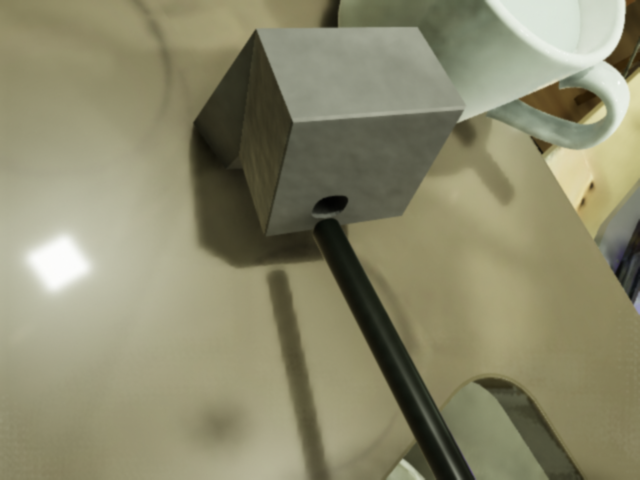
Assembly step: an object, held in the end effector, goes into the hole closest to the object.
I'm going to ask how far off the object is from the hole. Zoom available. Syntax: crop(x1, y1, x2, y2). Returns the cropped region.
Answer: crop(240, 150, 390, 300)
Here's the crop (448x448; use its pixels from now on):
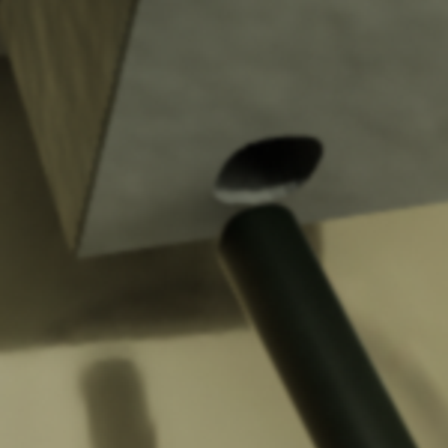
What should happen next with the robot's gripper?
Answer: Tilt the object's back end 6 deg left, pivoting on its leading end. Move the object 3 mm right and 3 mm to the near side. Then guide it straight in.
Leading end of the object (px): (249, 222)
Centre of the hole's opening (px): (268, 170)
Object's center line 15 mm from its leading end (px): (316, 351)
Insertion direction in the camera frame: [-0.31, -0.83, 0.47]
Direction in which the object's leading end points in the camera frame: [-0.40, -0.80, 0.45]
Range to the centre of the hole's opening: 14.8 cm
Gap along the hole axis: 3 mm
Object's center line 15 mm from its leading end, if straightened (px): (300, 356)
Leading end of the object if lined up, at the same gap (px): (277, 193)
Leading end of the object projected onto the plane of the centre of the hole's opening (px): (240, 199)
